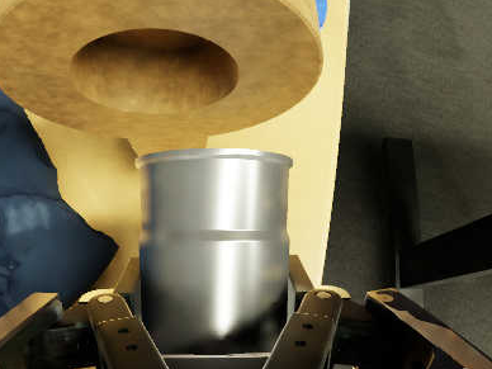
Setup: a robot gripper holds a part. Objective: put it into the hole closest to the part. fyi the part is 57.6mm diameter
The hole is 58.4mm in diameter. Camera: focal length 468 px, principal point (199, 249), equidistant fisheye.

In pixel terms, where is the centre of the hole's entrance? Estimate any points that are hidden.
(153, 77)
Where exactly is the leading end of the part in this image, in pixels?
(214, 161)
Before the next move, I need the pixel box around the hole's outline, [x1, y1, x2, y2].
[68, 28, 239, 114]
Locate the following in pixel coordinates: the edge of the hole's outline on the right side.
(239, 78)
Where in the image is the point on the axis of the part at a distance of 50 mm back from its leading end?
(213, 297)
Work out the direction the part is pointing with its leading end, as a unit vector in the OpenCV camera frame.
[0.00, -1.00, -0.05]
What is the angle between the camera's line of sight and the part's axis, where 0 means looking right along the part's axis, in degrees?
82 deg
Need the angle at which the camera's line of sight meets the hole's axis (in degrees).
60 deg
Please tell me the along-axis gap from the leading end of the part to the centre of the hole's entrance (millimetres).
23 mm
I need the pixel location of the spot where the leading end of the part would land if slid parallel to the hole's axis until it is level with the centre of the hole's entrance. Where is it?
(213, 105)
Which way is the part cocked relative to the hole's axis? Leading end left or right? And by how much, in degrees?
0 deg
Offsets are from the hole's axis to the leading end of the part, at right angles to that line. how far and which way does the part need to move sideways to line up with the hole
22 mm left
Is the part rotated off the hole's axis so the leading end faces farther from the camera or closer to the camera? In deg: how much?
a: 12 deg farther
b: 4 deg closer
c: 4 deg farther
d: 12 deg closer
d
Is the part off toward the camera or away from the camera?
away from the camera
